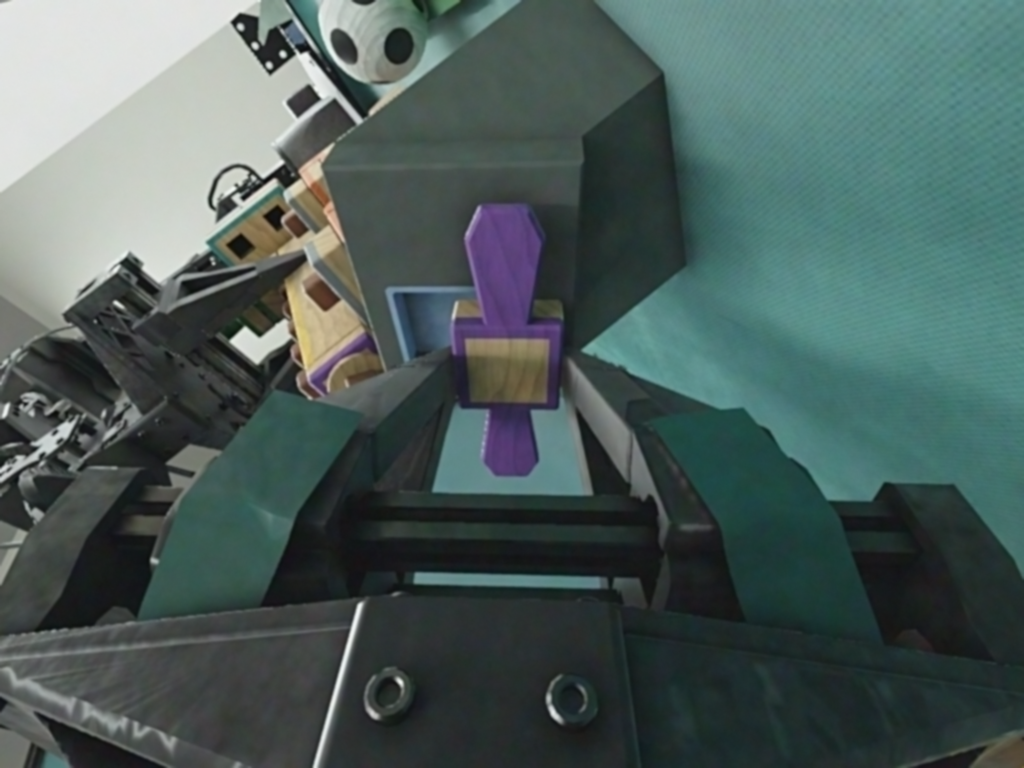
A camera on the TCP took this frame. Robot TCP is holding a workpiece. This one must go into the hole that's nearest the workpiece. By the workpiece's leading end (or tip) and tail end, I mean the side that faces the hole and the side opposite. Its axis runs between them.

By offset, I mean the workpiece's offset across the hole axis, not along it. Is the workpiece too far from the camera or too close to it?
Too close to the camera, by 4.0 mm.

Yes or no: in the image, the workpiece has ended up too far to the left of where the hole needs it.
No

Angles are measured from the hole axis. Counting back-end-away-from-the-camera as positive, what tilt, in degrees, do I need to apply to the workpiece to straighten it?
8 degrees
